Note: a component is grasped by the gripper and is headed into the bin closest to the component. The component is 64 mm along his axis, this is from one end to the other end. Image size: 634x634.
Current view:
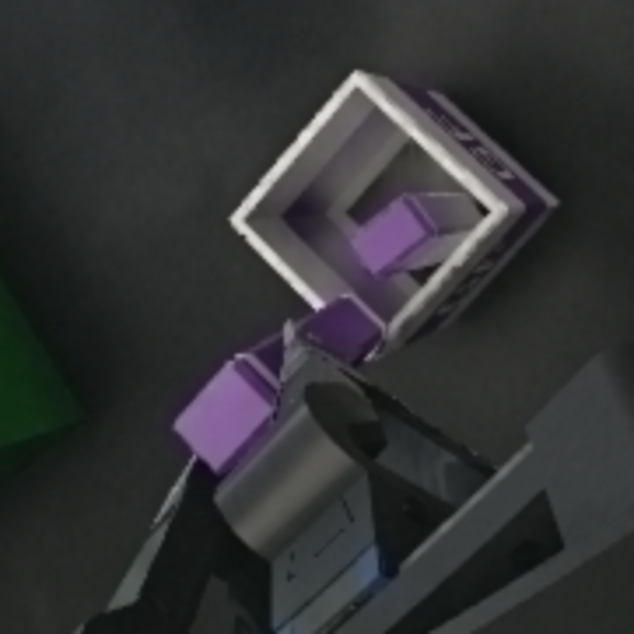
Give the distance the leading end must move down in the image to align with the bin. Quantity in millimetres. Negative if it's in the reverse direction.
-26.4

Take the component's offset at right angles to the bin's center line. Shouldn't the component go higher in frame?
Yes

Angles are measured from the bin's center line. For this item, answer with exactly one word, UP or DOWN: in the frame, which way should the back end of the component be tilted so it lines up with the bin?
UP

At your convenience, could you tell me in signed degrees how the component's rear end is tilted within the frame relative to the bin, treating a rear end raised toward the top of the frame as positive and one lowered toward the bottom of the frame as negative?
-6°

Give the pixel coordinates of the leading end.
(346, 337)

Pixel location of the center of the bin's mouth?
(362, 216)

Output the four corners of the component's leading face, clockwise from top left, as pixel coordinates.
(353, 286), (395, 327), (339, 387), (298, 347)

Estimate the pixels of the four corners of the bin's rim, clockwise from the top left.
(356, 84), (491, 211), (367, 347), (241, 220)

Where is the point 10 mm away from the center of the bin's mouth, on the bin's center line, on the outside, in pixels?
(348, 217)

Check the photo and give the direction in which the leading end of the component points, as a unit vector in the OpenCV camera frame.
[0.31, -0.03, 0.95]

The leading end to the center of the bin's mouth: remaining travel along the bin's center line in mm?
Unclear at this size: about 7 to 35 mm. A closer look would settle it.

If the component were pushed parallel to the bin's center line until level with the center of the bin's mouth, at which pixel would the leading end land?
(366, 329)
